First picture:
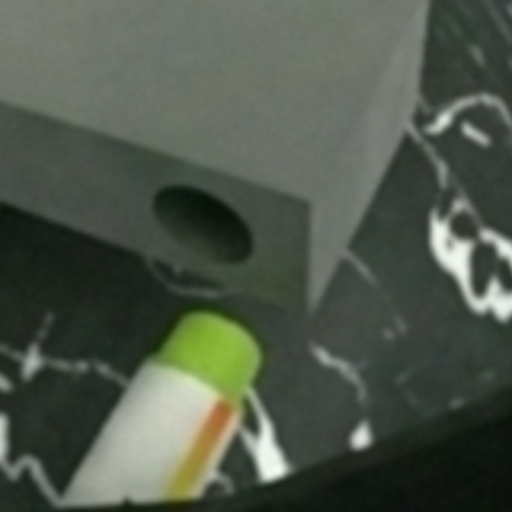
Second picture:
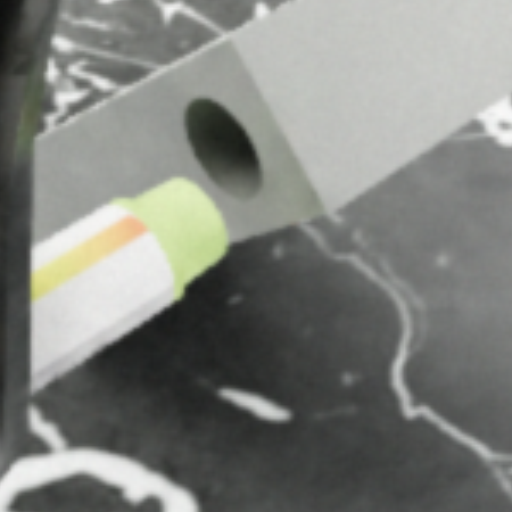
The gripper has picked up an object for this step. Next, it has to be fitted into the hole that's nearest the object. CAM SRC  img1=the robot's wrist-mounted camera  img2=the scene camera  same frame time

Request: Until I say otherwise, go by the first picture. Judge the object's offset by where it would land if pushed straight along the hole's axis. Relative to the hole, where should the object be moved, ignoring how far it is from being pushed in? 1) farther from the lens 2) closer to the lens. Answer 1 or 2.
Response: 2
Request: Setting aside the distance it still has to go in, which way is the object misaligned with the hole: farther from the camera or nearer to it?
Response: Farther
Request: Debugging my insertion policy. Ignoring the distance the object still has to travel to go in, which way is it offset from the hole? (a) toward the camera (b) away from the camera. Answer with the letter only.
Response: b
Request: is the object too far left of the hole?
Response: no
